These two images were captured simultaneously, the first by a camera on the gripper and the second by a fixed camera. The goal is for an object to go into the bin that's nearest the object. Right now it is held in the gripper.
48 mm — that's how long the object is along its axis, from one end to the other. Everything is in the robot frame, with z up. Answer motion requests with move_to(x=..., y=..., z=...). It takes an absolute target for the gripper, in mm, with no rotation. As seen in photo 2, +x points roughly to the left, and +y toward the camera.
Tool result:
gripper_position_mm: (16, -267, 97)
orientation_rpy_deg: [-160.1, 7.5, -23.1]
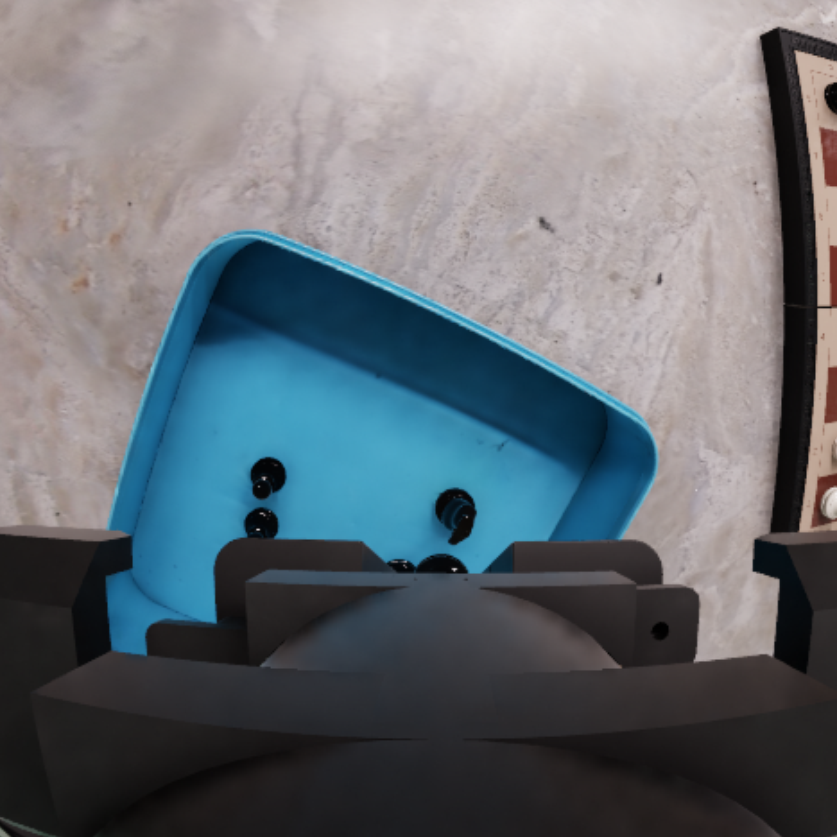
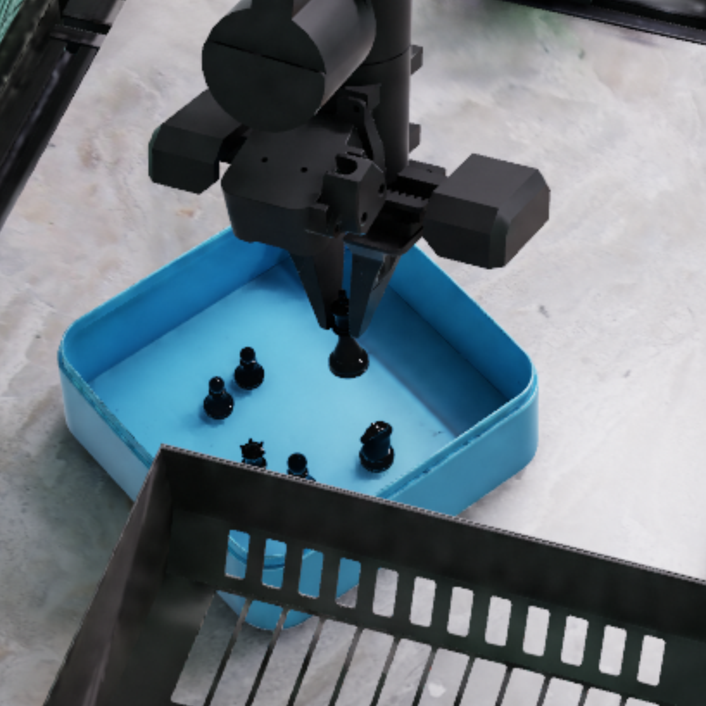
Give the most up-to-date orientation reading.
[-160.1, 7.5, -23.1]

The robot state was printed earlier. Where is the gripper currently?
(16, -267, 97)

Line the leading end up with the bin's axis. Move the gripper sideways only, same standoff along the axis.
move_to(x=43, y=-281, z=97)

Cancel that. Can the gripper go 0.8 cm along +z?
move_to(x=16, y=-267, z=105)
